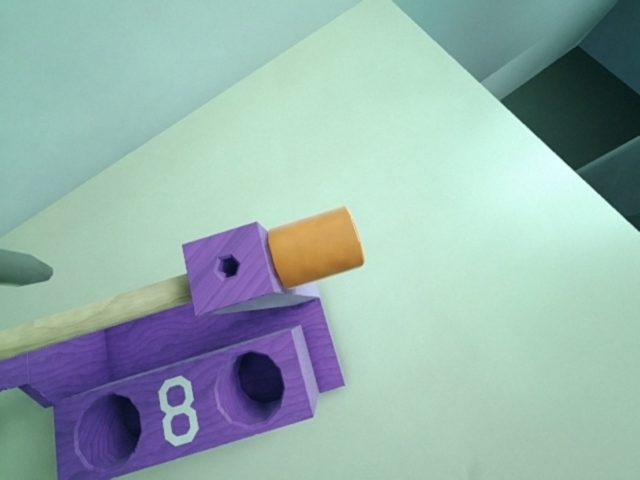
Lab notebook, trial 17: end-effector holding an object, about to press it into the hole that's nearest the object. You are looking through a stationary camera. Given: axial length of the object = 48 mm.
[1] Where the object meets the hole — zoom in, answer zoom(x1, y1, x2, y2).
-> zoom(20, 70, 360, 410)
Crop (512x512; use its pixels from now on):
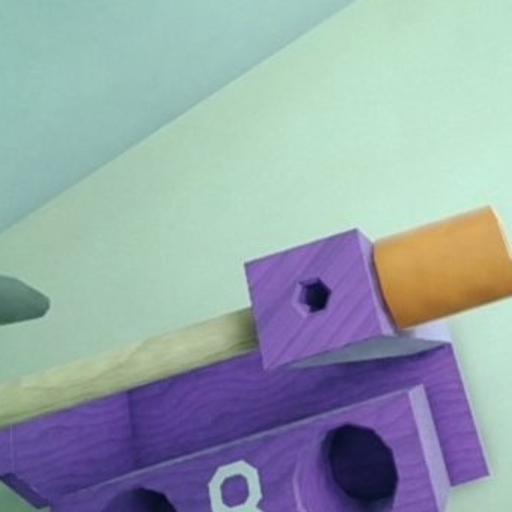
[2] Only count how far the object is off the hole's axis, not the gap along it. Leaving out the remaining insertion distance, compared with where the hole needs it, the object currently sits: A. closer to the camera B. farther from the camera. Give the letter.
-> B
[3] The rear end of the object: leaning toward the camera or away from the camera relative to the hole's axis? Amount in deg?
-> Hard to tell from this view: probably between 21 degrees toward and 15 degrees away. A closer look or another angle would help.
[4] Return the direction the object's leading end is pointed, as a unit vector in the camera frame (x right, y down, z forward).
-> [0.11, 0.28, 0.95]
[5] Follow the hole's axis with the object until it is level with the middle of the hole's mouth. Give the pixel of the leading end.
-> x=269, y=327
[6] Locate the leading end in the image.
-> x=42, y=307
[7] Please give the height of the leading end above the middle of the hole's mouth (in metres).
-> 0.042
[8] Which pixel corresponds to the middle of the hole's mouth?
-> x=311, y=297
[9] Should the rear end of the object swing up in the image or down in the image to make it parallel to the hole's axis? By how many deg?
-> Can't tell exactly from this view: somewhere between 19 degrees up and 15 degrees down. A closer look or another angle would help.
